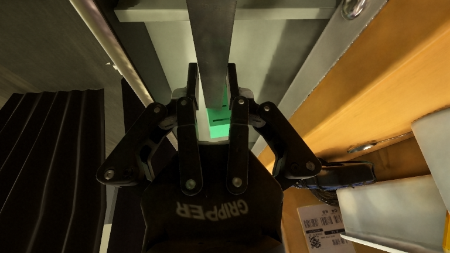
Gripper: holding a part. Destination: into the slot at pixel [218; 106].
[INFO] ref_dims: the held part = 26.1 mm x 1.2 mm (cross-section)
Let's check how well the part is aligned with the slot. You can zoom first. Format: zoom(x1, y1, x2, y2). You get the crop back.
zoom(160, 20, 260, 120)
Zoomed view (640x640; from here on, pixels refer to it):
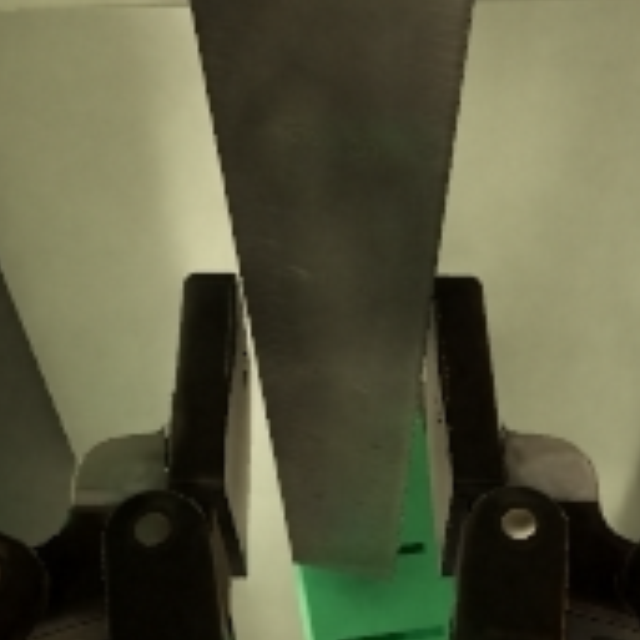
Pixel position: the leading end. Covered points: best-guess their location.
[343, 571]
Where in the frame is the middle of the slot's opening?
[374, 553]
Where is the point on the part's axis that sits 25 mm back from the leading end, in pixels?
[342, 538]
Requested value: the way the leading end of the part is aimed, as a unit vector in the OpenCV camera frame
[-0.06, 0.20, 0.98]
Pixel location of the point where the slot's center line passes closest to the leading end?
[375, 529]
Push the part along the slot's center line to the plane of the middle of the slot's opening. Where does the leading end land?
[344, 594]
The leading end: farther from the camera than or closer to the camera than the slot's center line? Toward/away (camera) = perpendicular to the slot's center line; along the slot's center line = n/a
Closer
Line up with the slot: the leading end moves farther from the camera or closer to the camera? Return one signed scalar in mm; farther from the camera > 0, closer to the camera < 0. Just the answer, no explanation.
13.2
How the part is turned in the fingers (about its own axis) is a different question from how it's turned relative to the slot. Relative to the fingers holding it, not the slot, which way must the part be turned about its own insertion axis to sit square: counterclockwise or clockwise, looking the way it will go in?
Counterclockwise
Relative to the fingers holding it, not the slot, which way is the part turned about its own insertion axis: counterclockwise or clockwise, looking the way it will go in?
Clockwise
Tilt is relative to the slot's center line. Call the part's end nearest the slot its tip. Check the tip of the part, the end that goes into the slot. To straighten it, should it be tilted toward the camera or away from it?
Toward the camera
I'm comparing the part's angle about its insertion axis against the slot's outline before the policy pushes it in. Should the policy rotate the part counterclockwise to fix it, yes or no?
Yes.
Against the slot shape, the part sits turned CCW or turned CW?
CW
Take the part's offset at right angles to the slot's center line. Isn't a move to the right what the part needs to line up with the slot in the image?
Yes
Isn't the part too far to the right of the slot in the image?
No
